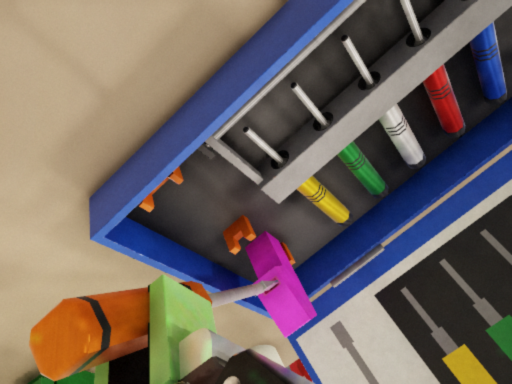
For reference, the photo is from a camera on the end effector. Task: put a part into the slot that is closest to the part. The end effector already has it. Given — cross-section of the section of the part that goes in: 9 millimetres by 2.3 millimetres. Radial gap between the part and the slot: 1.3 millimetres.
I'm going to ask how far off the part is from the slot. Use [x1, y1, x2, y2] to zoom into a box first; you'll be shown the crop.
[210, 240, 310, 340]
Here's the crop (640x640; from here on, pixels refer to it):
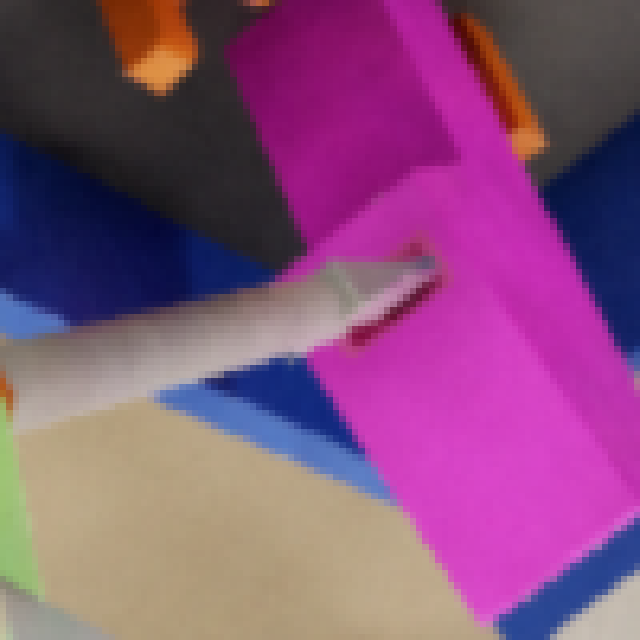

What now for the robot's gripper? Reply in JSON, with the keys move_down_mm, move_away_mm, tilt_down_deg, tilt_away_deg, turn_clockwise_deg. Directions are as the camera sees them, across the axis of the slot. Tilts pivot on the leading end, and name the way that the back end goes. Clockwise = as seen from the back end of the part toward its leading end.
{"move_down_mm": 0.3, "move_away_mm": 2.8, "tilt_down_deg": 0, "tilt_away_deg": 1, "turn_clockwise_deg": 0}

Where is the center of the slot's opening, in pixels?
(386, 295)

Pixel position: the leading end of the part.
(402, 287)

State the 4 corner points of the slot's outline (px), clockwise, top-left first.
(329, 308), (415, 241), (443, 281), (356, 349)

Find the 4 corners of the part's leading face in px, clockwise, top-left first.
(362, 305), (431, 252), (443, 269), (374, 322)

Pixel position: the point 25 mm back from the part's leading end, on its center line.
(313, 310)

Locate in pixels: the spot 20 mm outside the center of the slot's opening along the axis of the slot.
(313, 315)

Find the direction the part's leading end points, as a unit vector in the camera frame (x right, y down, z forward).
[0.36, 0.14, 0.92]

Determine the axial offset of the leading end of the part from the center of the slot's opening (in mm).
2.4

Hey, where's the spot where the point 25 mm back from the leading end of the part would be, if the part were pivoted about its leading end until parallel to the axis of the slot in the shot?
(310, 312)

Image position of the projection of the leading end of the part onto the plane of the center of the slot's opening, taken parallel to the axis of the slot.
(410, 285)
